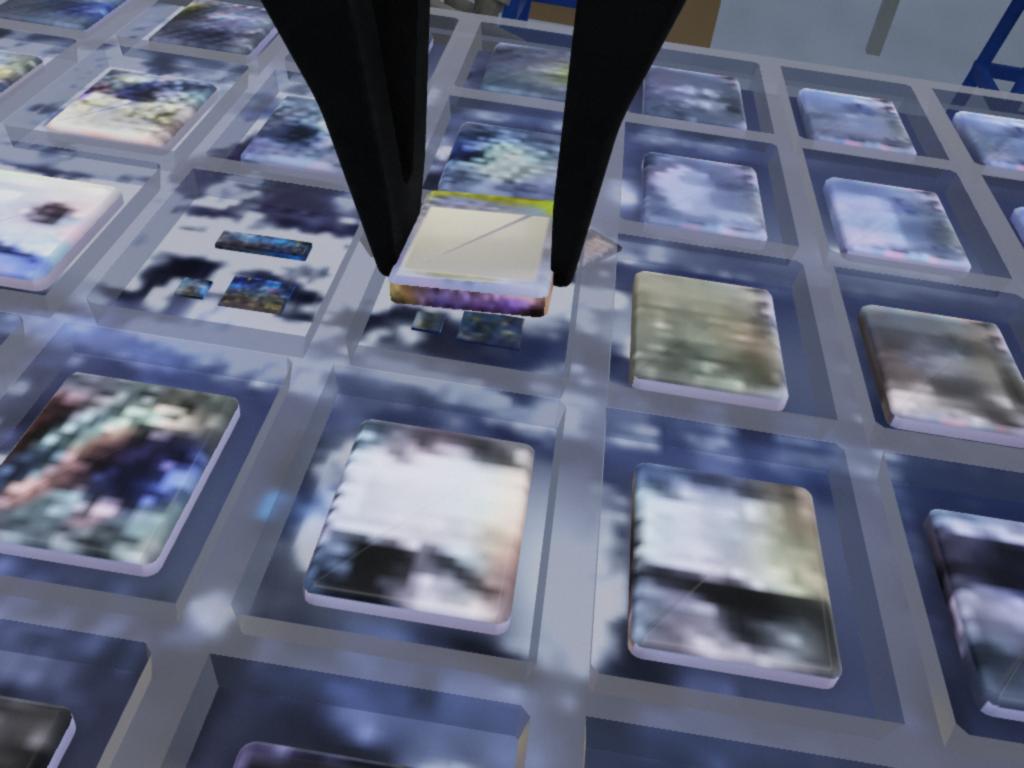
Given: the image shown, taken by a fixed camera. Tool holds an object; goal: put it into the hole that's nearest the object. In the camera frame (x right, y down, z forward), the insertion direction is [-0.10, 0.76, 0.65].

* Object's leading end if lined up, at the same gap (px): (479, 264)

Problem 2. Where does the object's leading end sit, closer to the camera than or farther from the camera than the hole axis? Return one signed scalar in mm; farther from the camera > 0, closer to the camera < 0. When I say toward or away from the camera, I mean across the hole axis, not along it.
0.6

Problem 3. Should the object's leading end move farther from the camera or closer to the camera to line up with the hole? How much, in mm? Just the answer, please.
Closer, 0.6 mm
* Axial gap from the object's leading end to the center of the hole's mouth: 3.2 mm
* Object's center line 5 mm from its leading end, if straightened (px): (485, 238)

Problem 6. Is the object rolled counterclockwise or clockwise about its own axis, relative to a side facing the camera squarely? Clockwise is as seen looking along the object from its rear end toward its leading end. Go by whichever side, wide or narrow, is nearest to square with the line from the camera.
Clockwise

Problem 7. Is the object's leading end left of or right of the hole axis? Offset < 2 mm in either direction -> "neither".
neither

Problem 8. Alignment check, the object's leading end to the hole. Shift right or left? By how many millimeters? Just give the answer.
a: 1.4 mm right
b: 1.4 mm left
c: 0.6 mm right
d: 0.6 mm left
d

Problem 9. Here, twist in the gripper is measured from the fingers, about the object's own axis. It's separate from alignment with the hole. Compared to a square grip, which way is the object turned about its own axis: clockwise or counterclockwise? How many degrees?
0°
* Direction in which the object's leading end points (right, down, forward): [-0.02, 0.78, 0.62]

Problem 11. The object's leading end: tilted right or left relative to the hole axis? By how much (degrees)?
Right, 4°

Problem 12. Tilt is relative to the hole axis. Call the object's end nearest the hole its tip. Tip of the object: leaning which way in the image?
Right
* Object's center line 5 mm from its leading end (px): (482, 237)
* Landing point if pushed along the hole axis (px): (481, 278)

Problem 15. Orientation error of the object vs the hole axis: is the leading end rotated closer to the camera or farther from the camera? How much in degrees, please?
Closer, 2°
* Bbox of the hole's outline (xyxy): [342, 200, 587, 378]
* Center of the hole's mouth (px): (477, 279)
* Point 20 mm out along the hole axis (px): (487, 178)
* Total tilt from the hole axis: 5°
